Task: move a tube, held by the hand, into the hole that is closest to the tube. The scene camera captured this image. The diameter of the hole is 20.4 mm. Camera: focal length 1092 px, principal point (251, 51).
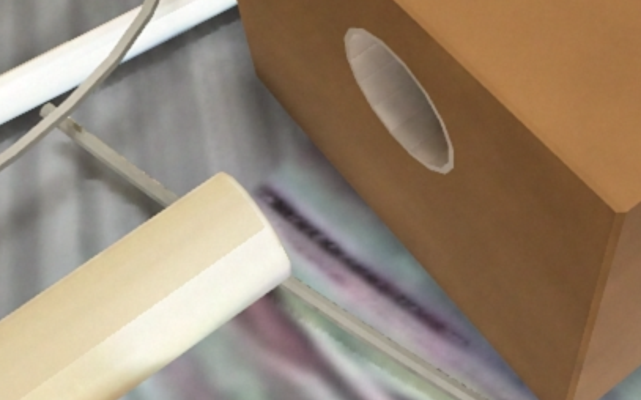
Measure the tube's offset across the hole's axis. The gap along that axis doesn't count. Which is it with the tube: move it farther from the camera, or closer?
Move it farther from the camera, 6.0 mm.

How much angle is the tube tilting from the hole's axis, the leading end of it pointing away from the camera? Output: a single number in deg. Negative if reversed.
0

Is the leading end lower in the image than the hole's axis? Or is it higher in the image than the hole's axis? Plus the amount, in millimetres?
2.5 mm lower

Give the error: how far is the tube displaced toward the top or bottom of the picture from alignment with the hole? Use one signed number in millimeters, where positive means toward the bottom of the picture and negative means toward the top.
+2.5 mm

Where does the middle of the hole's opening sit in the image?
(397, 101)

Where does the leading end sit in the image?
(258, 221)

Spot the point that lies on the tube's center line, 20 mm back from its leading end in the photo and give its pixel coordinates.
(117, 320)

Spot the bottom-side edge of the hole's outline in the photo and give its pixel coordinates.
(444, 167)

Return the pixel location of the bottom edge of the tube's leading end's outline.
(294, 274)

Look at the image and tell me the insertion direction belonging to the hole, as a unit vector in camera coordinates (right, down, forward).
[0.82, -0.53, 0.23]

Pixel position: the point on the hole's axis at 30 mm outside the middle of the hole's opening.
(206, 232)

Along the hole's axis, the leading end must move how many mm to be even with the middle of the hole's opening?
24.8 mm

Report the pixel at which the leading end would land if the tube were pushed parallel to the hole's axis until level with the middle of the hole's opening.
(420, 108)

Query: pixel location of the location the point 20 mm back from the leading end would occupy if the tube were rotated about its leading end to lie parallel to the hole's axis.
(116, 320)
